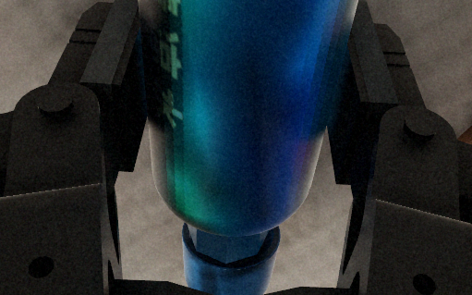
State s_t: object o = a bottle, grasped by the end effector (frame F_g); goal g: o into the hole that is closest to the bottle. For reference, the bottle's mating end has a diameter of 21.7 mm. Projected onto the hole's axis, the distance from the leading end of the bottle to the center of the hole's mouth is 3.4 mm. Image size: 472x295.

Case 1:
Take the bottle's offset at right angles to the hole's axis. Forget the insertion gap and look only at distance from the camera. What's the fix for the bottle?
Move it away from the camera.

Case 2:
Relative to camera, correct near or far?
Far

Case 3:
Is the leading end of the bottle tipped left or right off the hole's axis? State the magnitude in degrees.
0°

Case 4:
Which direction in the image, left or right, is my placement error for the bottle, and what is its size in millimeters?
Left, 1 mm

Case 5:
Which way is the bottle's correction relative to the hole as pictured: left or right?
Right

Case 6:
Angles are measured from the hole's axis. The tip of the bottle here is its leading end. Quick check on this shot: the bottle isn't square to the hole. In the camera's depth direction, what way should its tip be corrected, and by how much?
Toward the camera, 11°

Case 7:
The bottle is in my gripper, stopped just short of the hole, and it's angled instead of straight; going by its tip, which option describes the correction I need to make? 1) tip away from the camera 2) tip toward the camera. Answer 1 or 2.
2

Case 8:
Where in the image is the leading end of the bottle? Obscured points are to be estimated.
(228, 227)

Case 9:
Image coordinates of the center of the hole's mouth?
(231, 230)

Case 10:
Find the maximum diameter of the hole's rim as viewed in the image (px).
84

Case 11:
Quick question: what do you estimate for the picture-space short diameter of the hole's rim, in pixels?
61

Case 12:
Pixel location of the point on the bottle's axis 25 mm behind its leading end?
(233, 169)

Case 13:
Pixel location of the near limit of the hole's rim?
(228, 263)

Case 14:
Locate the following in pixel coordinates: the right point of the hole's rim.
(273, 233)

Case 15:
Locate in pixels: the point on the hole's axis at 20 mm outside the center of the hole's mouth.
(236, 177)

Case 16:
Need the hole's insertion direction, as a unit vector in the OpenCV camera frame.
[-0.10, 0.84, 0.54]

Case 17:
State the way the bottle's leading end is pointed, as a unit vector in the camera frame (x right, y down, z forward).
[-0.10, 0.72, 0.68]

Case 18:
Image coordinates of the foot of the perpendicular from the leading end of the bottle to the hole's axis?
(232, 221)

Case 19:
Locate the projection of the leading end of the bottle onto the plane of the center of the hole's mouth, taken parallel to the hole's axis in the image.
(227, 236)

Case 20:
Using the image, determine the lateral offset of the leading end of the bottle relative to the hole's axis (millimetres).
3
